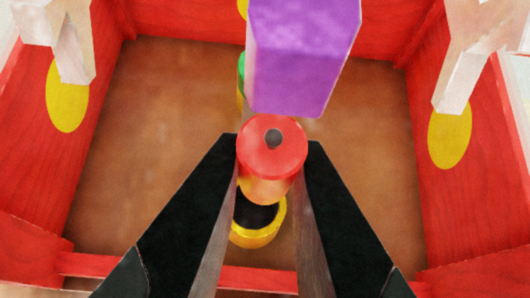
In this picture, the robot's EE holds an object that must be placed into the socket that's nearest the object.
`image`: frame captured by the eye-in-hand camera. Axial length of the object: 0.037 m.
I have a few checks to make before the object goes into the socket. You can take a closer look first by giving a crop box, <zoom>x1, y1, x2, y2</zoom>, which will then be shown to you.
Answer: <zoom>160, 40, 400, 280</zoom>
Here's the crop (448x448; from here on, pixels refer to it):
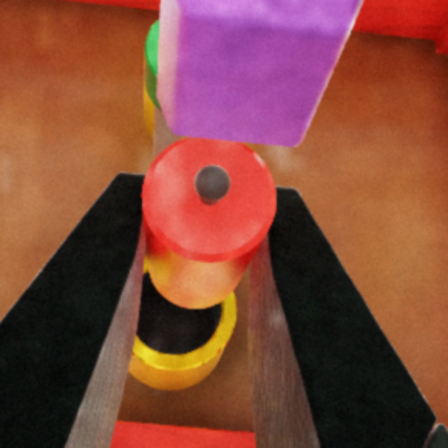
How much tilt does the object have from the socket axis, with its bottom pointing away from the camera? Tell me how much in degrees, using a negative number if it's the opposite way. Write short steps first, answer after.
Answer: If it were straight, the object would be seen about 21° from end-on
It's seen about 13° from end-on
Its upper end leans 21 - 13 = 8° nearer to the camera, so its bottom points further from the camera
Answer: 8
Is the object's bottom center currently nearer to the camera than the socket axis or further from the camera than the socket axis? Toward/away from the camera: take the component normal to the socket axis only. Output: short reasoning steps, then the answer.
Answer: Bottom at (195, 262), socket at (174, 306)
Gap along the axis ≈ 10.6 mm
Pushed straight in, it lands at (190, 284)
Its miss has a component of 24.5 px further from the camera
Scale that way ≈ 5.96 px/mm
Offset = 24.5 / 5.96 = 4.1 mm
Answer: Further
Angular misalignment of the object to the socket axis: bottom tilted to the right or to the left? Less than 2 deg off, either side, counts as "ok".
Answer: ok
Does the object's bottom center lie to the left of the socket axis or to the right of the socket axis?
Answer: Right
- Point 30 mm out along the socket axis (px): (186, 235)
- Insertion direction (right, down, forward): [-0.07, 0.43, 0.90]
